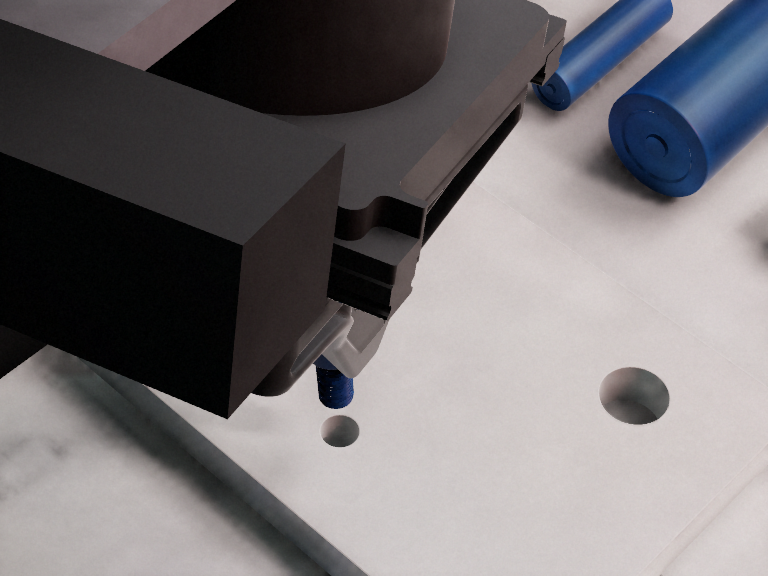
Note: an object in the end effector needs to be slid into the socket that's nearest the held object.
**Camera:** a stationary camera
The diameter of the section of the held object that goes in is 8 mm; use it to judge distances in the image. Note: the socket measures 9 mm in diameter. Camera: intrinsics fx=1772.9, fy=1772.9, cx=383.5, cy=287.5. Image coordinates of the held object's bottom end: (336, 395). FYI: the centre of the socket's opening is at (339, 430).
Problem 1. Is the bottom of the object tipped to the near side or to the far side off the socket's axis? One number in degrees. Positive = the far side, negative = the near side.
3

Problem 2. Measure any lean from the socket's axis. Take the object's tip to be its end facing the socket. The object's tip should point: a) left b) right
a

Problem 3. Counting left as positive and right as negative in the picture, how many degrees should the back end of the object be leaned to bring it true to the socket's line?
-3°

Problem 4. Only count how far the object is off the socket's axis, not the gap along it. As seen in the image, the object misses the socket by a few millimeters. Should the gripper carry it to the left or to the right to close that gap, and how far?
To the right, 1 mm

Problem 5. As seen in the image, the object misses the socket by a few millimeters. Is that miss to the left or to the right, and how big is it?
To the left, 1 mm

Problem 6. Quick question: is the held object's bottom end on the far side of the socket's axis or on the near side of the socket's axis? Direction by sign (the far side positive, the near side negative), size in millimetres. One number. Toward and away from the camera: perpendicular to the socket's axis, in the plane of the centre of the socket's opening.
-2

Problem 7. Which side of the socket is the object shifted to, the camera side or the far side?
The camera side, 2 mm.
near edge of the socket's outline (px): (339, 446)
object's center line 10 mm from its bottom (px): (334, 371)
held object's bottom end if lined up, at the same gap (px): (339, 389)
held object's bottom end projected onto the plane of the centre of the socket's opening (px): (336, 436)
